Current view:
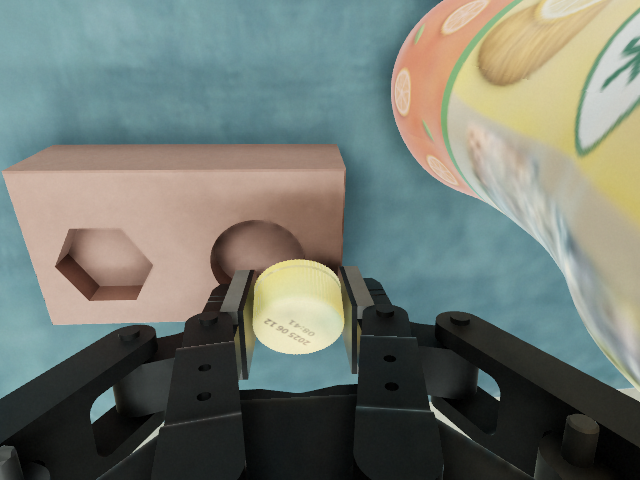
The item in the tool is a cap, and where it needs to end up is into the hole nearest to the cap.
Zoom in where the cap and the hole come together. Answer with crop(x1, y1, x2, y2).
crop(150, 90, 460, 400)
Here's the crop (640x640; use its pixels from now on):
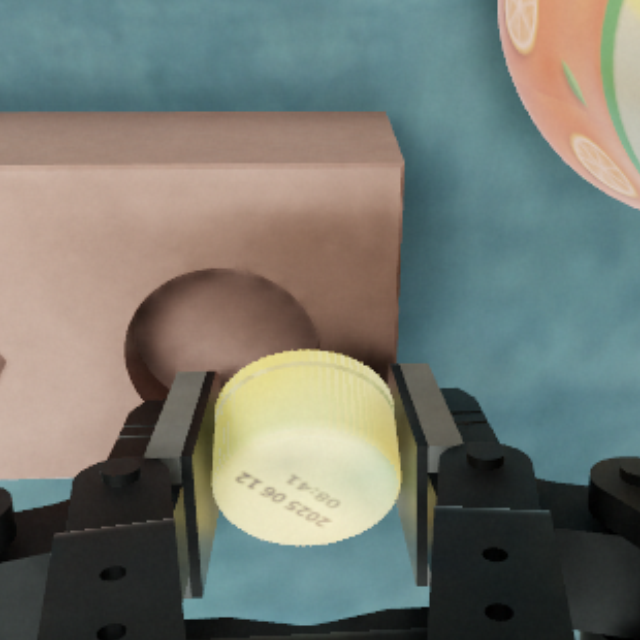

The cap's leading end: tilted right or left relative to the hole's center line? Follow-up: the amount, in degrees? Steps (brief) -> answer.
Leading end at (305, 415)
10 mm back along its center line: (306, 459)
If it were straight, that would be at (306, 449)
The difference has a component of 1.5 px right
At about 6.15 px/mm, that's 1.5 / 6.15 = 0.2 mm
Its rear end leans asin(0.2 / 10) = 1° that way, so its leading end points left
Answer: Left, 1 degree

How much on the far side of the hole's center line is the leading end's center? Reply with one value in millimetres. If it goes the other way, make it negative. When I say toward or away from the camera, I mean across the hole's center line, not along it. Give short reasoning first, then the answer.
Leading end at (305, 415), hole at (223, 357)
Gap along the axis ≈ 9.7 mm
Pushed straight in, it lands at (304, 385)
Its miss has a component of 24.2 px away from the camera
Scale that way ≈ 4.8 px/mm
Offset = 24.2 / 4.8 = 5.0 mm
Answer: 5.0

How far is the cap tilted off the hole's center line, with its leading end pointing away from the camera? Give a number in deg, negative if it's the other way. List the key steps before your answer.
If it were straight, the cap would be seen about 33° from end-on
It's seen about 47° from end-on
Its rear end leans 47 - 33 = 14° away from the camera, so its leading end points toward the camera
Answer: -14
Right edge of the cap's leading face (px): (393, 417)
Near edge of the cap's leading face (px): (312, 348)
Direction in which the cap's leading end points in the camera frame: [-0.06, -0.64, 0.77]
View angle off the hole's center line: 30 degrees
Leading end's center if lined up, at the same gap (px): (219, 385)
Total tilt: 13 degrees
